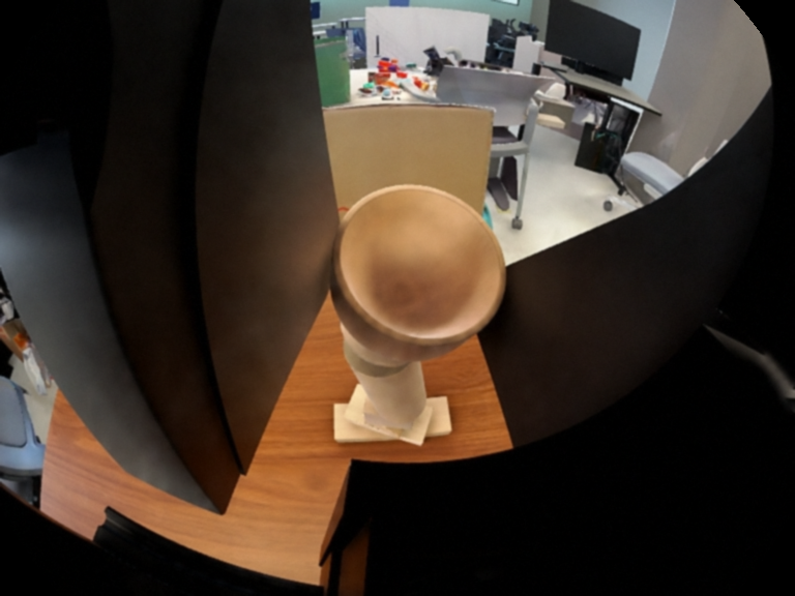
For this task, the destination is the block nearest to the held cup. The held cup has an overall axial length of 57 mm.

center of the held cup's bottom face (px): (389, 318)
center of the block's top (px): (379, 343)
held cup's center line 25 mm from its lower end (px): (400, 298)
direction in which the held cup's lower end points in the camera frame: [-0.19, 0.33, 0.92]
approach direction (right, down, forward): [-0.01, 0.59, 0.80]
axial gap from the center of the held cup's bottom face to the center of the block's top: 7 mm
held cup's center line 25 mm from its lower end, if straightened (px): (388, 280)
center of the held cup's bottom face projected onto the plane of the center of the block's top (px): (389, 327)
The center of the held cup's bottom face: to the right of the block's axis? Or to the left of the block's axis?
right
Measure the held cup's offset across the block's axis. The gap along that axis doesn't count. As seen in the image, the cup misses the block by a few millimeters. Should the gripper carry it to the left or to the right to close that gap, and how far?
To the left, 4 mm
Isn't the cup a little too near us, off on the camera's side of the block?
No
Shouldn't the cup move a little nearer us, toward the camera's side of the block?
Yes
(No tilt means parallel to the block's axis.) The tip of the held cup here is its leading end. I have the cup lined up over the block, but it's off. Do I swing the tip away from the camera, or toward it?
Toward the camera.
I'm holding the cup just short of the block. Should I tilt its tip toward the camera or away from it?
Toward the camera.
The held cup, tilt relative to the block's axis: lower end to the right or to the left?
left
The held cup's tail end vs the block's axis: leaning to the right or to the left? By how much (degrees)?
right, 9.1 deg
